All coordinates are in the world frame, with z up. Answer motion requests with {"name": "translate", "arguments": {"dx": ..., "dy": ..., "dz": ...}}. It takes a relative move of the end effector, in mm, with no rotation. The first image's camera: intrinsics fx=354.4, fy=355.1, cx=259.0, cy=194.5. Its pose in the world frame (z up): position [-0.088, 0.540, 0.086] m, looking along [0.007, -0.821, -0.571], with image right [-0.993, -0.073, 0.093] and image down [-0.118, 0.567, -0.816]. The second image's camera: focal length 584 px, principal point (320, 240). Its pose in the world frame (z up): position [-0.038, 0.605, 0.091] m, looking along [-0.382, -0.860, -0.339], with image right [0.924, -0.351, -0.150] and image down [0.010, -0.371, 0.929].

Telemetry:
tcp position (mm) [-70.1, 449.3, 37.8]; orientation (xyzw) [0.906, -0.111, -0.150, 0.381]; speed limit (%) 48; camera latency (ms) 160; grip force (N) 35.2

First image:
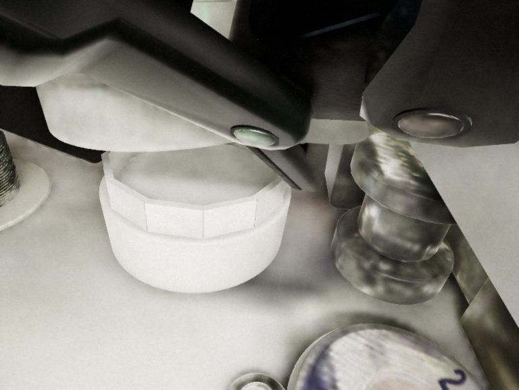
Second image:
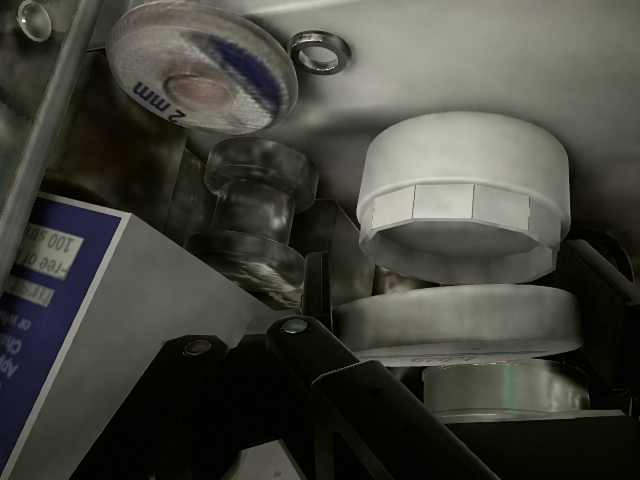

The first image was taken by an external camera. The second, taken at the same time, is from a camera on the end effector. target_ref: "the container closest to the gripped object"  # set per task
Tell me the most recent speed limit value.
48%
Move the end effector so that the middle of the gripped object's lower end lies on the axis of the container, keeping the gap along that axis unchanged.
{"name": "translate", "arguments": {"dx": -0.5, "dy": -11.1, "dz": 0.0}}
